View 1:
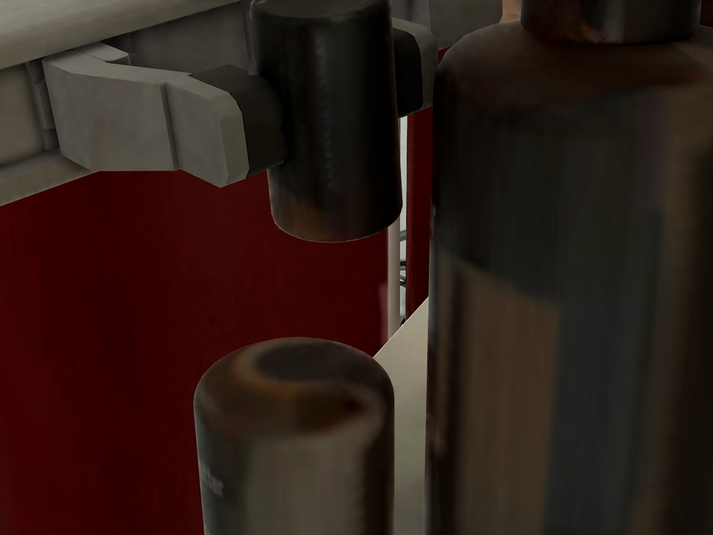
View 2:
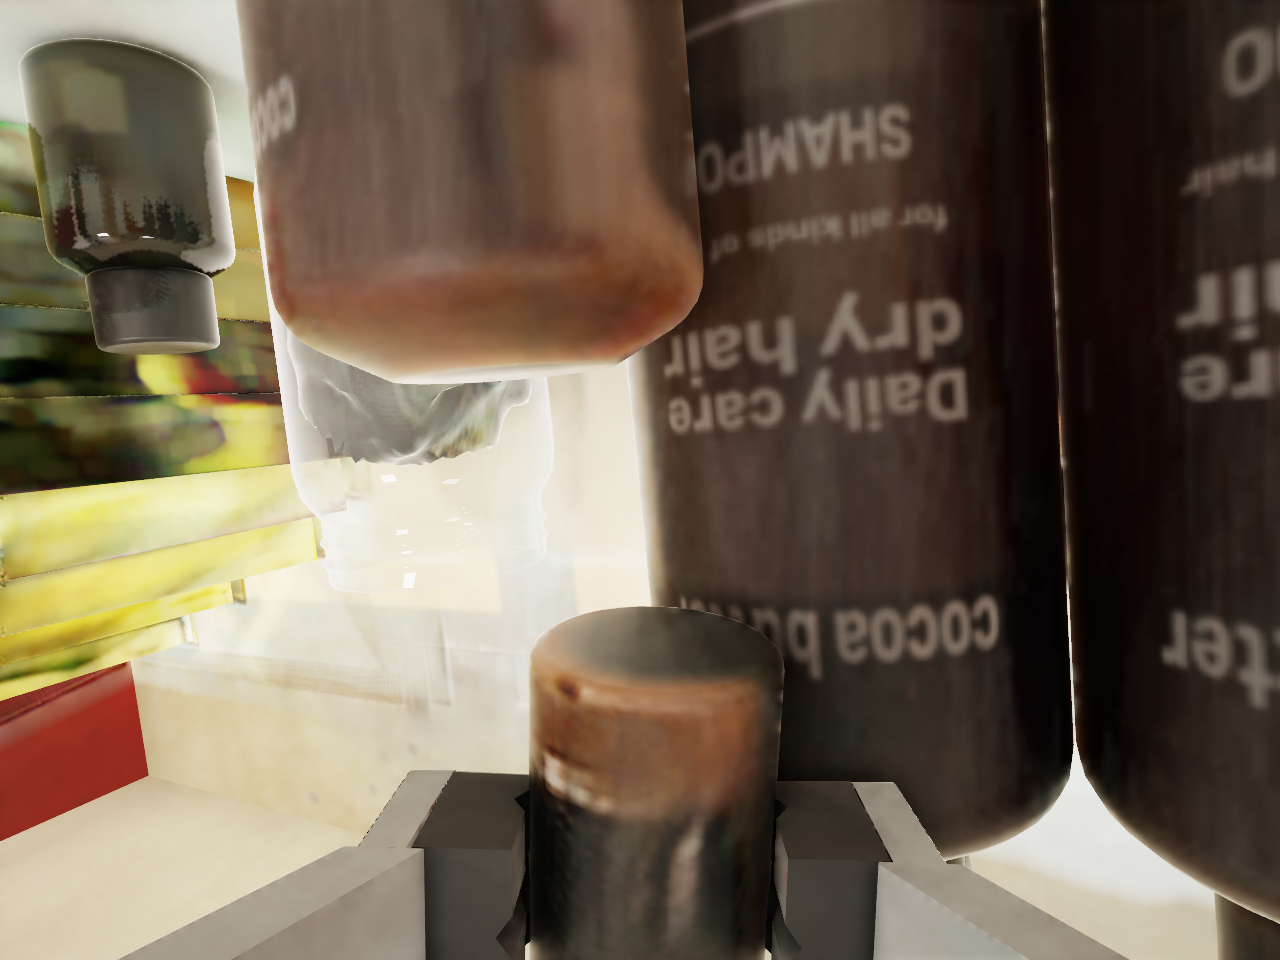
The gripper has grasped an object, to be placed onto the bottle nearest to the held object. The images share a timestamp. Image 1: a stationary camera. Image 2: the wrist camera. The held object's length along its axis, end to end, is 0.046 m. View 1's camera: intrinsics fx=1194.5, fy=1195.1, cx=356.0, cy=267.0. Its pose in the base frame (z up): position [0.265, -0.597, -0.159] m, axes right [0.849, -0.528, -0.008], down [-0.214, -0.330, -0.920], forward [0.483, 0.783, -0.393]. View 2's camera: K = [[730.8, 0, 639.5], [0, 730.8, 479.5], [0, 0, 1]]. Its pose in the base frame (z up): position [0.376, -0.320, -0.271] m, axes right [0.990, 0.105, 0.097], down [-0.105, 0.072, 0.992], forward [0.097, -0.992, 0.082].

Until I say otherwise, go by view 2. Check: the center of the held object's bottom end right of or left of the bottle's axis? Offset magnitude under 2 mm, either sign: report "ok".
Right
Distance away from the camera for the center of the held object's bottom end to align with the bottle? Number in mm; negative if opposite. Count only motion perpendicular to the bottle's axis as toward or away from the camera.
+2
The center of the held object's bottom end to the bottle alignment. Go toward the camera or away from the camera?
Away
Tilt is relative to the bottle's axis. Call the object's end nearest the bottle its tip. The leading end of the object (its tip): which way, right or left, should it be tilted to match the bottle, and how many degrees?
Left, 7°
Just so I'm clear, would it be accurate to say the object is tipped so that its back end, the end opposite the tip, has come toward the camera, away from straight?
No
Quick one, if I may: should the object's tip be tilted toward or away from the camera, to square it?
Away
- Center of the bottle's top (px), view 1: [293, 361]
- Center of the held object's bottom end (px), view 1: [337, 213]
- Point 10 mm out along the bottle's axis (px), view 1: [292, 318]
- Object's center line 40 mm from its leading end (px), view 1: [322, 28]
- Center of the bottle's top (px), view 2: [509, 373]
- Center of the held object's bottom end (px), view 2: [656, 642]
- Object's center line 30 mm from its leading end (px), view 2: [648, 893]
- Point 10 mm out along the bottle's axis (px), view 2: [519, 467]
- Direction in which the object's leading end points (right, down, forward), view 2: [0.03, -0.99, -0.15]
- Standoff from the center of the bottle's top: 30 mm
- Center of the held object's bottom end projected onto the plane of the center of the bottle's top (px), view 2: [629, 361]
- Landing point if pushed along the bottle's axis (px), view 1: [339, 343]
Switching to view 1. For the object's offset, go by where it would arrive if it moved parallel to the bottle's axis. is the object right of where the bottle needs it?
yes
